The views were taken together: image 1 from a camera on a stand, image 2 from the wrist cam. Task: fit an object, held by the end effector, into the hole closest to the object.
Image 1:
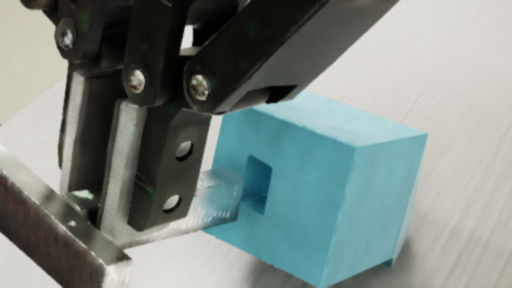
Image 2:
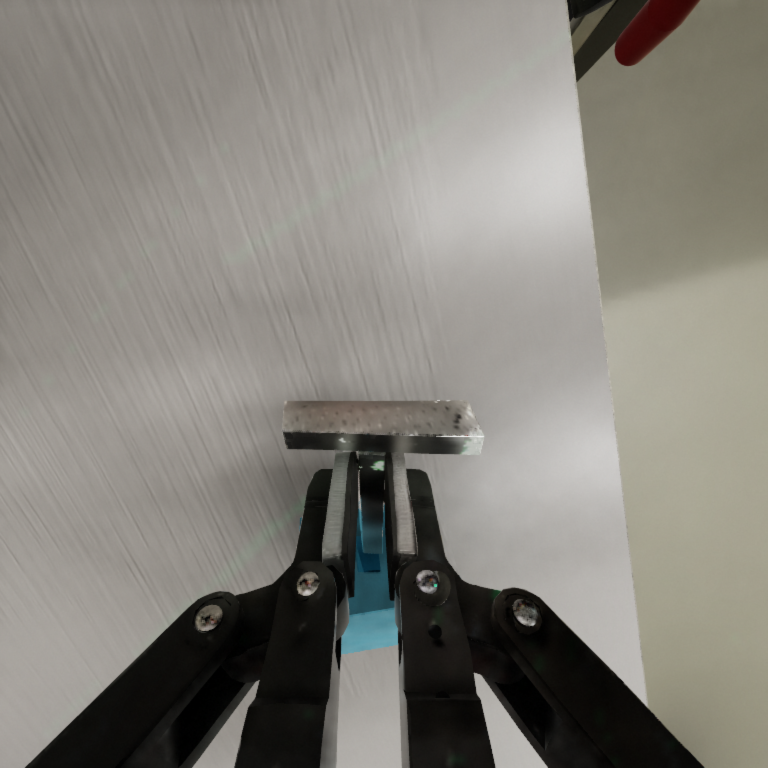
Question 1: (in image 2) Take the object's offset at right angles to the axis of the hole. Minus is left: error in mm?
3.1 mm
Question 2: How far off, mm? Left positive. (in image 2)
-3.1 mm
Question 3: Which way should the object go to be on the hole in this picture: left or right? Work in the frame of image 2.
left
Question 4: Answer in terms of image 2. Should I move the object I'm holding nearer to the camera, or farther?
I should move it nearer.
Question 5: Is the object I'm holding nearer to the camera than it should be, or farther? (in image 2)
It's farther than it should be.
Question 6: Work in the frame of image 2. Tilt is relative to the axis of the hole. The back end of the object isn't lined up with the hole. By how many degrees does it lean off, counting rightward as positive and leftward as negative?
+6°
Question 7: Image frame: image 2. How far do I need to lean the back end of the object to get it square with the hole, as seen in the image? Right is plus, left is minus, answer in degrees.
-6°
